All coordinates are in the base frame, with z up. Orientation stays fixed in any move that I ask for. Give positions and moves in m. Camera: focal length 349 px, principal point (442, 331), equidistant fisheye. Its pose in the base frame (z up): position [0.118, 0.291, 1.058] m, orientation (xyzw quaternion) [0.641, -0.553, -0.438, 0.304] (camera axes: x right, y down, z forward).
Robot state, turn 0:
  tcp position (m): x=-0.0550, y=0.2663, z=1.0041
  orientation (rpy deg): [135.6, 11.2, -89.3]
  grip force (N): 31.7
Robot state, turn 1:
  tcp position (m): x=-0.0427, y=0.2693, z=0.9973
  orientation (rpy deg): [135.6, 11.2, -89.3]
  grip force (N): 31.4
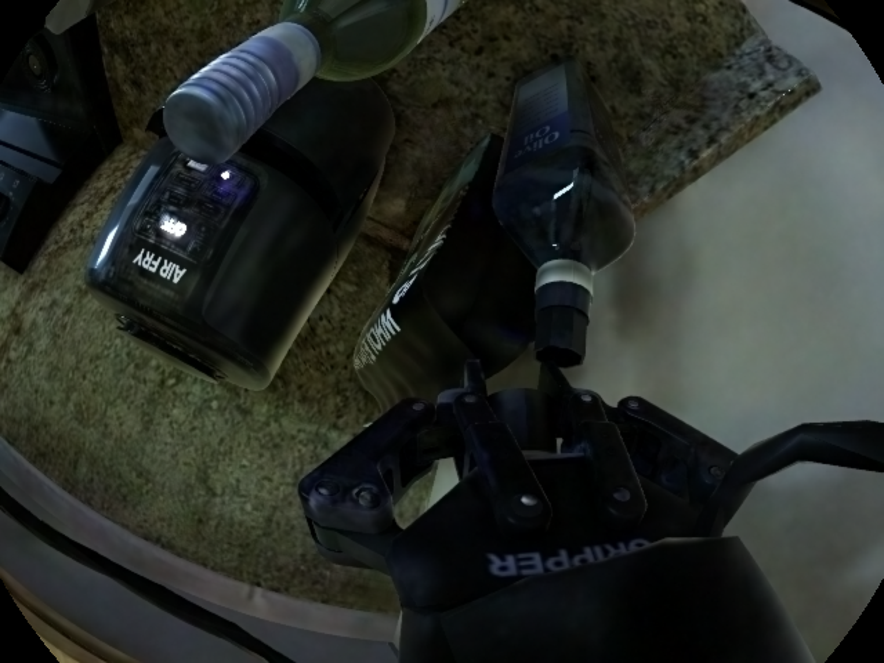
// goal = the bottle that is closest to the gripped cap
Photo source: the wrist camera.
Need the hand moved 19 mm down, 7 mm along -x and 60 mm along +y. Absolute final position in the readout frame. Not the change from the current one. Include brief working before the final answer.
Now at x=-0.0427, y=0.2693, z=0.9973
Move by x=-0.0070, y=0.0600, z=-0.0190
x: -0.0427 - 0.0070 = -0.0497
y: 0.2693 + 0.0600 = 0.3293
z: 0.9973 - 0.0190 = 0.9783
=> x=-0.0497, y=0.3293, z=0.9783
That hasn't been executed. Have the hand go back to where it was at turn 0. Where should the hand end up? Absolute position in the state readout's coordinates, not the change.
x=-0.0550, y=0.2663, z=1.0041
